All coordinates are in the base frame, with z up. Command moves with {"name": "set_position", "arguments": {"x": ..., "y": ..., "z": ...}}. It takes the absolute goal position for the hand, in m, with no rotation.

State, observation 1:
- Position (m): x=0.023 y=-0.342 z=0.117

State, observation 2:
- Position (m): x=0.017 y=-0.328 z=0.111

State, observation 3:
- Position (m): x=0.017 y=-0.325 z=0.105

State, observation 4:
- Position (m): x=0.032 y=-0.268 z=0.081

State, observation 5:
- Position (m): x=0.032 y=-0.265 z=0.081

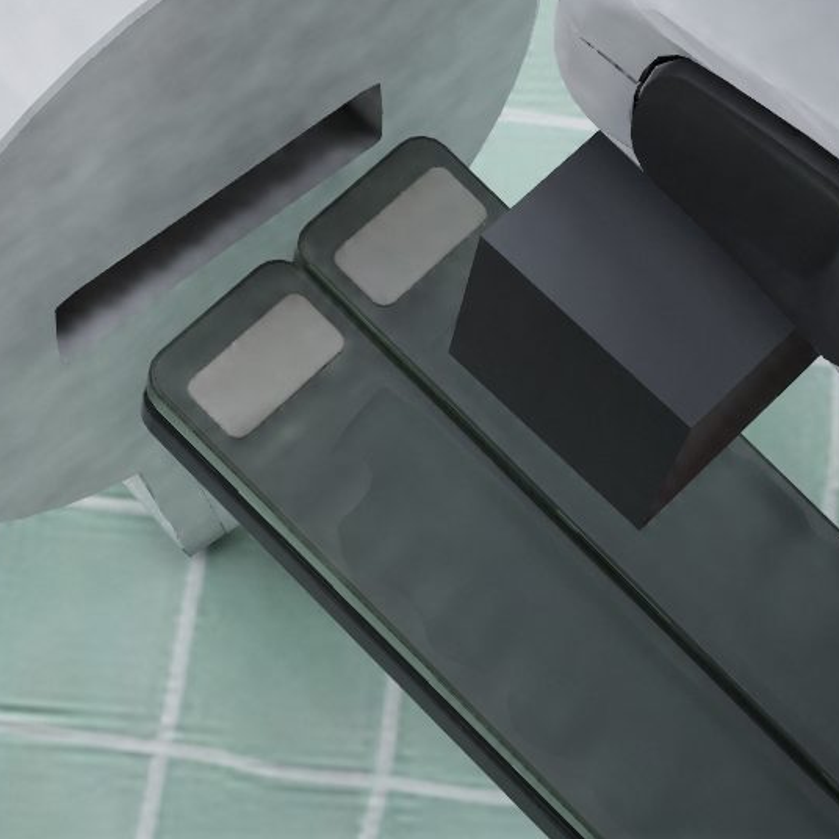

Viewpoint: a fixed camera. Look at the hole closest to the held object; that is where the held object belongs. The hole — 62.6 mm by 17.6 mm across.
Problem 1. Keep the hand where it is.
{"name": "set_position", "arguments": {"x": 0.032, "y": -0.265, "z": 0.081}}

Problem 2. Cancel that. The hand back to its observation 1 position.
{"name": "set_position", "arguments": {"x": 0.023, "y": -0.342, "z": 0.117}}
